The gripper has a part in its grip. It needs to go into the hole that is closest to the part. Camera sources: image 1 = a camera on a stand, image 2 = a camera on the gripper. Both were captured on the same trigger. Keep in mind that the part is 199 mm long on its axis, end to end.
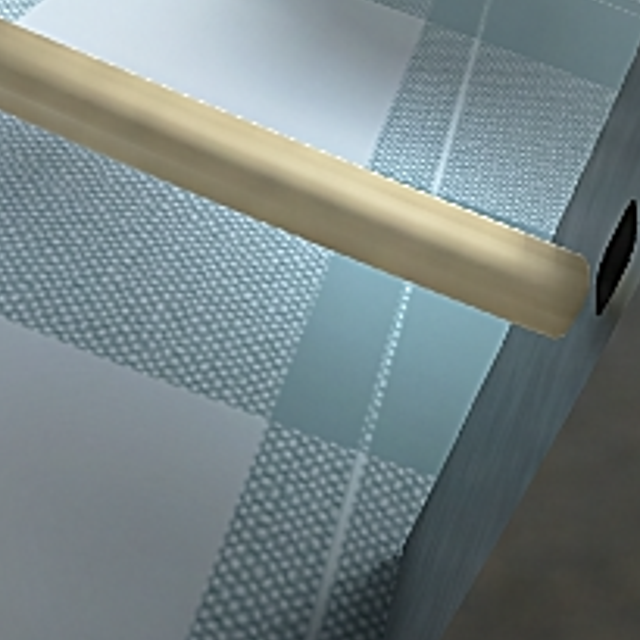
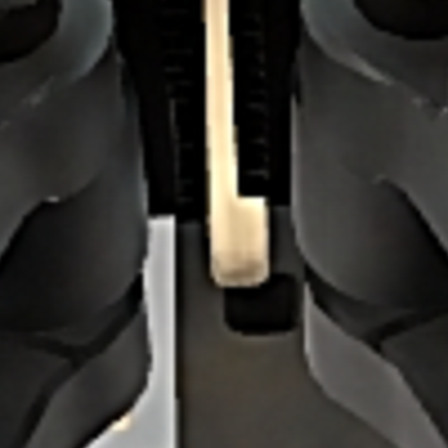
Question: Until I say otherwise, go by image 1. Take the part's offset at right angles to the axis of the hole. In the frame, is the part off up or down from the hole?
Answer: down
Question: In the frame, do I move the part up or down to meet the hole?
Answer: up
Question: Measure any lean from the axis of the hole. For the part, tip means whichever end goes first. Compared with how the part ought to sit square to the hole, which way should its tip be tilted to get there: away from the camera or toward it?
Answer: Toward it
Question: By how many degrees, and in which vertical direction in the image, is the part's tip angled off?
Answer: 2° down
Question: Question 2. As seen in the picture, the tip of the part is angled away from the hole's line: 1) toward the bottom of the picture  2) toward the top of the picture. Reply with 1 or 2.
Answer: 1
